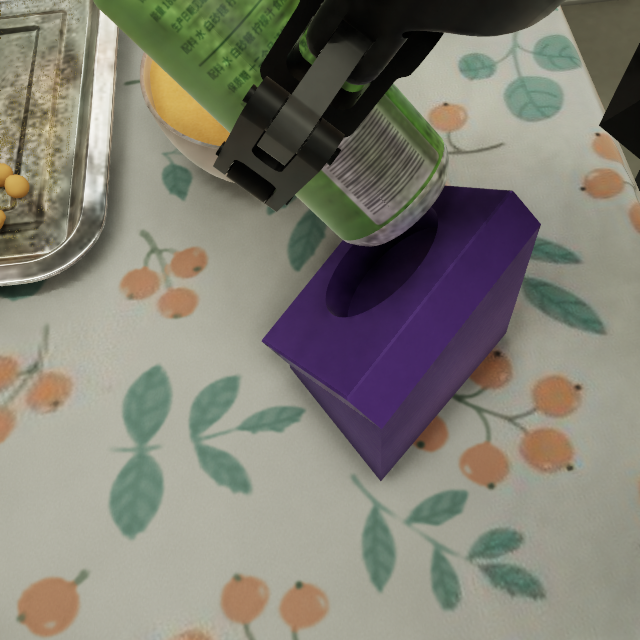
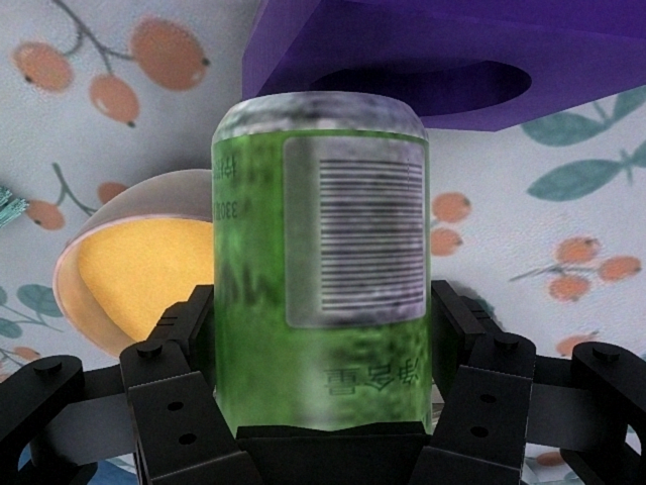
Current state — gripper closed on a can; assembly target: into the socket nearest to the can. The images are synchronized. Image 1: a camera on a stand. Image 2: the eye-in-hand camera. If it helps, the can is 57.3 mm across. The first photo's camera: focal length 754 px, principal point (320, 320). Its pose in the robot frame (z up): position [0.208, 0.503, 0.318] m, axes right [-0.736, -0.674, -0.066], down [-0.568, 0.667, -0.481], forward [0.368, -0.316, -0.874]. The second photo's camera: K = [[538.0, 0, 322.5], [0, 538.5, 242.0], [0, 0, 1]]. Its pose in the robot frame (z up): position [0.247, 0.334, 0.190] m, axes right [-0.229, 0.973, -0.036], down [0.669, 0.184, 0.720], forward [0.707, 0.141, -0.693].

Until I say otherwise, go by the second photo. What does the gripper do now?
Move the can 25.6 mm right and 5.0 mm farther from the camera. Then push it straight in.
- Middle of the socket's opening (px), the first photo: (379, 259)
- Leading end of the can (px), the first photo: (402, 201)
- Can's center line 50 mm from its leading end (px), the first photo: (320, 116)
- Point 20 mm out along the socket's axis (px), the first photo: (347, 227)
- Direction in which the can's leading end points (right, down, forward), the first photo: [0.68, 0.59, 0.43]
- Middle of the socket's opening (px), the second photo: (415, 93)
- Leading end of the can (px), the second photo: (320, 113)
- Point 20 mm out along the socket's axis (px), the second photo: (415, 166)
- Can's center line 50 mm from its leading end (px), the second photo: (322, 300)
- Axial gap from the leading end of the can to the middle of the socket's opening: 6.1 mm
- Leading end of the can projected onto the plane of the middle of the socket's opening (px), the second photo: (319, 91)
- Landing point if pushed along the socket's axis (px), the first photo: (411, 211)
